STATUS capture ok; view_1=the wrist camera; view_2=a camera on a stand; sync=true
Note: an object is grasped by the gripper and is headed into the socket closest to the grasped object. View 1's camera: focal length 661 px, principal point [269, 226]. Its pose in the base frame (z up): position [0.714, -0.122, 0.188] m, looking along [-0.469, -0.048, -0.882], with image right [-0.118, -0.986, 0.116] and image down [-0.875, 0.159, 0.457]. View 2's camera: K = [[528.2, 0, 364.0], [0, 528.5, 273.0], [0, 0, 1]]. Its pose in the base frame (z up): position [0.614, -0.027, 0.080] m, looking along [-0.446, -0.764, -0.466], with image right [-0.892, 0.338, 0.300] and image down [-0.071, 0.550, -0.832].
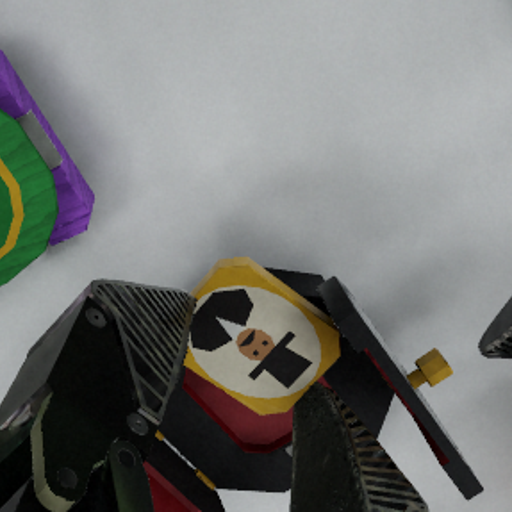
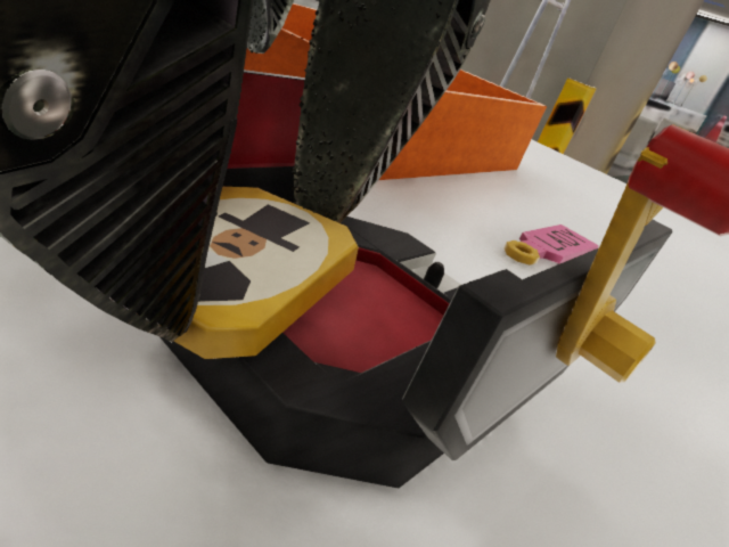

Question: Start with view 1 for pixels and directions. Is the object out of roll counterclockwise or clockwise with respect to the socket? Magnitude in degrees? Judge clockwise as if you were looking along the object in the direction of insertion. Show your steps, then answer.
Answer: Across its leading end, its midline runs from [192, 289] to [310, 372]
Matched to the socket, that would run from [209, 275] to [294, 385]
So it's rolled about 17° counterclockwise
Answer: counterclockwise, 17 degrees
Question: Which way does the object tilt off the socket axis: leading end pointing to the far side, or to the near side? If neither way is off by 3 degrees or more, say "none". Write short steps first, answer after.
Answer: If it were straight, the object would be seen about 37° from end-on
It's seen about 29° from end-on
Its tail end leans 37 - 29 = 8° to the near side, so its leading end points to the far side
Answer: far side
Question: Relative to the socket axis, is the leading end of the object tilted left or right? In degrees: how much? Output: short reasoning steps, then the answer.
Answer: Leading end at [253, 332]
10 mm back along its center line: [254, 349]
If it were straight, that would be at [256, 352]
The difference has a component of 1.2 px left
At about 3.34 px/mm, that's 1.2 / 3.34 = 0.4 mm
Its tail end leans asin(0.4 / 10) = 2° that way, so its leading end points right
Answer: right, 2 degrees
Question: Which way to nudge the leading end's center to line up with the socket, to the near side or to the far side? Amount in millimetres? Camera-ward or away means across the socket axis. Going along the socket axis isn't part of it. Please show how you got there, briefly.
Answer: View 1: leading end at [253, 332], socket at [263, 394]
View 2: leading end at [235, 271], socket at [354, 295]
Let g be the gap along the axis, d the offset away from view 1's camera, and s the offset to the right in view 1
s ≈ 0.0 mm
In view 1 it looks -19.0 mm out along the axis: 0.67 g + 0.74 d = -19.0
In view 2 it looks -25.5 mm across the axis (right is positive): 0.87 d - 0.5 s = -25.5
Solving: g = 4.0 mm, d = -29.3 mm
Answer: far side, 29.3 mm
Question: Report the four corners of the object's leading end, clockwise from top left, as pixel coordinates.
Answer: [231, 244], [350, 331], [273, 412], [154, 333]
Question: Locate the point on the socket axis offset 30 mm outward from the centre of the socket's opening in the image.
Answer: [273, 462]
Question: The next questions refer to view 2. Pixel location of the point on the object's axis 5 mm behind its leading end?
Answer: [237, 251]
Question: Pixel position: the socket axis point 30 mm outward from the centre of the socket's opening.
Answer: [395, 181]
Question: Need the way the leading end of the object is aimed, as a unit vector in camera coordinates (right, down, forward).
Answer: [-0.19, 0.82, 0.55]
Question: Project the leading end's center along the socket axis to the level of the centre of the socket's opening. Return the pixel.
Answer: [231, 288]
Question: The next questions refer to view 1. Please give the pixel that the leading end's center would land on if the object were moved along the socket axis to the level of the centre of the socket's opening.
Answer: [252, 324]
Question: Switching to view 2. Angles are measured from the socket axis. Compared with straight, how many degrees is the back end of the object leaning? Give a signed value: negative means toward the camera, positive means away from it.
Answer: -5°
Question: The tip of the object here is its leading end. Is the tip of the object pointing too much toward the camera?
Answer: No
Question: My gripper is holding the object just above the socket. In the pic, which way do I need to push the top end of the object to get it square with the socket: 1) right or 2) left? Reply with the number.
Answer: 1
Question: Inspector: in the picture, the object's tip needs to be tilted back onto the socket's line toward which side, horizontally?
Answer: Left
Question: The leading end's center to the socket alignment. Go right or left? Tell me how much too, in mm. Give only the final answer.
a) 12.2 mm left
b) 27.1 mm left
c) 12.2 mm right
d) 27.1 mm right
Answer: d
